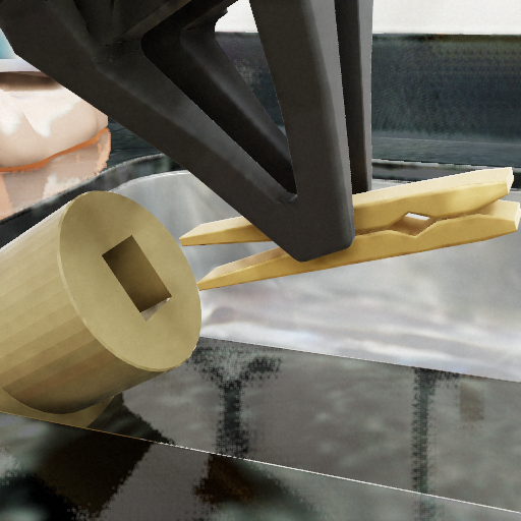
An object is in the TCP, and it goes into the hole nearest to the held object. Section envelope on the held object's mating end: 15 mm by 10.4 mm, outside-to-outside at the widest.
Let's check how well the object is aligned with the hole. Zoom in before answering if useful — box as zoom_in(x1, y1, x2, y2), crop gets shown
zoom_in(60, 120, 370, 430)
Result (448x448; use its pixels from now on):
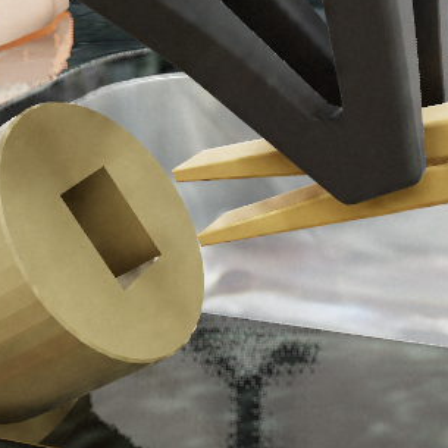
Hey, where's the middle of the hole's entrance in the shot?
[113, 226]
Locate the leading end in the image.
[202, 197]
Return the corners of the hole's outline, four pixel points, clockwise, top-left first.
[59, 195], [103, 165], [161, 254], [123, 291]
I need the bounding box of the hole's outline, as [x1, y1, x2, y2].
[59, 165, 161, 291]
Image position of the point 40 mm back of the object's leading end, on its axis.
[398, 162]
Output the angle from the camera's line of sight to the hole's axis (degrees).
54°
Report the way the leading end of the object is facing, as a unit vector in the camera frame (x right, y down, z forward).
[-0.83, 0.14, 0.54]
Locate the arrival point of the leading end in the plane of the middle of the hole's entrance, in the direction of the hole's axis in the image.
[128, 237]
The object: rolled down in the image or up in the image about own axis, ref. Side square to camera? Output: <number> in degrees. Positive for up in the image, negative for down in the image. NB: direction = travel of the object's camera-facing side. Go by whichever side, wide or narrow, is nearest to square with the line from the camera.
-16
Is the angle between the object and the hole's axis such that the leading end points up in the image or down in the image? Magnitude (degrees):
up, 14°
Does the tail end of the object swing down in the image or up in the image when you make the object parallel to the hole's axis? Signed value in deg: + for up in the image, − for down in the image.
14
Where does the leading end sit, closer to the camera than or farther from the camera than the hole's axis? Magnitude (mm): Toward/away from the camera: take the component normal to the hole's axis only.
farther, 2.4 mm
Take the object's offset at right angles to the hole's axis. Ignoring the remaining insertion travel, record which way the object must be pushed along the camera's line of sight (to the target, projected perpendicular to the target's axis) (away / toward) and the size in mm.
Toward, 2.4 mm
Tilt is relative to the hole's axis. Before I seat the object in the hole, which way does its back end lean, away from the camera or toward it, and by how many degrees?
Toward the camera, by 9 degrees.
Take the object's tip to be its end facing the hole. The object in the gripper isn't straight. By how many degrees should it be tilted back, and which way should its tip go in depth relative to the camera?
9°, tip toward the camera
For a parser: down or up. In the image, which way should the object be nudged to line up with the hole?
up
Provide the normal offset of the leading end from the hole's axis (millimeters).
4.1 mm
